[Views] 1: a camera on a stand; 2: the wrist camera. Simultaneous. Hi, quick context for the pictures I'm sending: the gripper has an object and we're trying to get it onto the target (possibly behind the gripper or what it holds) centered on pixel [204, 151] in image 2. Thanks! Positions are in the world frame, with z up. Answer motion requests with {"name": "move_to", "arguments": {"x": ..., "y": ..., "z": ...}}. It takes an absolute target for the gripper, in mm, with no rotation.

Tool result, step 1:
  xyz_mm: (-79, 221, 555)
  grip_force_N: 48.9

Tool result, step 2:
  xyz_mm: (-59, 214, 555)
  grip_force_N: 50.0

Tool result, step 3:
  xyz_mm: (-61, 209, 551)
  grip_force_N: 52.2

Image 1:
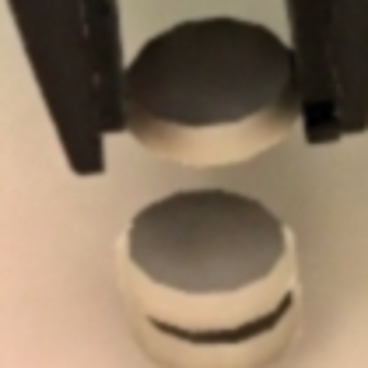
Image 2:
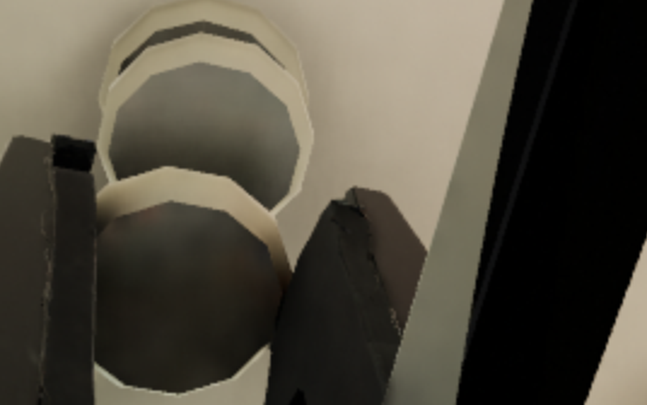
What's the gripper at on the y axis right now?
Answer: 209 mm

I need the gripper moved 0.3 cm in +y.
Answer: {"name": "move_to", "arguments": {"x": -61, "y": 212, "z": 551}}

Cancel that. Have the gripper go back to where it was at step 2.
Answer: {"name": "move_to", "arguments": {"x": -59, "y": 214, "z": 555}}
